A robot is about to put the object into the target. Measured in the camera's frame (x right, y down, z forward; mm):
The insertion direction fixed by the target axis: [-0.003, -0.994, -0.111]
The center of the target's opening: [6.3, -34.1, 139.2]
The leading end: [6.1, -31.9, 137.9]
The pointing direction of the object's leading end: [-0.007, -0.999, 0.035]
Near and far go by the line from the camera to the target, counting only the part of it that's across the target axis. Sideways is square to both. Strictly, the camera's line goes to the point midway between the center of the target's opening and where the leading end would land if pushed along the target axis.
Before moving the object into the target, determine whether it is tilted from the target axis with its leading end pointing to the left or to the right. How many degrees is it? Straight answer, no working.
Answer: Left, 1°
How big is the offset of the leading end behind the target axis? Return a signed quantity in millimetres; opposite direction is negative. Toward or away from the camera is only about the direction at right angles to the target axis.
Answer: -1.5
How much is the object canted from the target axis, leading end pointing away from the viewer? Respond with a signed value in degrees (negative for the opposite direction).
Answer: +8
